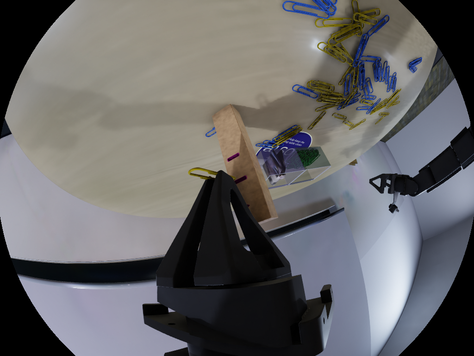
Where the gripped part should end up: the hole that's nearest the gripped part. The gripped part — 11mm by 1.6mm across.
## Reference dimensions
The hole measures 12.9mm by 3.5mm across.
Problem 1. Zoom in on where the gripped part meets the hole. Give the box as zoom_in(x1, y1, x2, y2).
zoom_in(180, 140, 280, 240)
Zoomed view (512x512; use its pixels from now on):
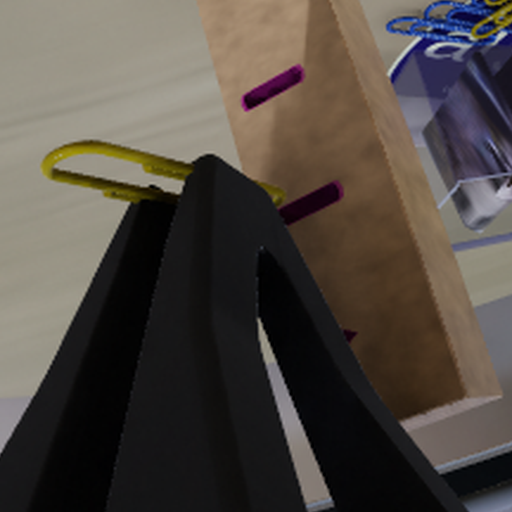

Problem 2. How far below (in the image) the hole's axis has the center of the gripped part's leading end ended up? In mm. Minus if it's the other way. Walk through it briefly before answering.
Leading end at [271, 207], hole at [308, 204]
Gap along the axis ≈ 11.1 mm
Pushed straight in, it lands at [304, 219]
Its miss has a component of 15.1 px toward the bottom of the picture
Scale that way ≈ 5.72 px/mm
Offset = 15.1 / 5.72 = 2.6 mm
Final answer: 2.6

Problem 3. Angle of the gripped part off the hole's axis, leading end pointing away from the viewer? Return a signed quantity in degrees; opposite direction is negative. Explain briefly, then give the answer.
If it were straight, the gripped part would be seen about 34° from end-on
It's seen about 32° from end-on
Its back end leans 34 - 32 = 2° toward the viewer, so its leading end points away from the viewer
Final answer: 2

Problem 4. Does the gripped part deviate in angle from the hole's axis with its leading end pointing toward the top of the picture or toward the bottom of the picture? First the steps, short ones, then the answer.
Leading end at [271, 207]
50 mm back along its center line: [48, 159]
If it were straight, that would be at [51, 123]
The difference has a component of 34.6 px toward the bottom of the picture
At about 8.56 px/mm, that's 34.6 / 8.56 = 4.0 mm
Its back end leans asin(4.0 / 50) = 5° that way, so its leading end points toward the top of the picture
Final answer: Up

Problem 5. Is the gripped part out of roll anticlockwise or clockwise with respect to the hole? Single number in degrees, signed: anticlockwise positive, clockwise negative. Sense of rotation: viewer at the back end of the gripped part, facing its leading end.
-1

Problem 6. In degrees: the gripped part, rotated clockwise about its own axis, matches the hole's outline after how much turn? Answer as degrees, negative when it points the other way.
-1

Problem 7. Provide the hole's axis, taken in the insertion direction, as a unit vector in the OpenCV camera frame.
[0.50, 0.21, 0.84]

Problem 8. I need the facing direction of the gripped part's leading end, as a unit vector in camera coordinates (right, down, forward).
[0.50, 0.12, 0.86]

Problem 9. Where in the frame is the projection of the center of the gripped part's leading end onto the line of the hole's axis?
[275, 191]
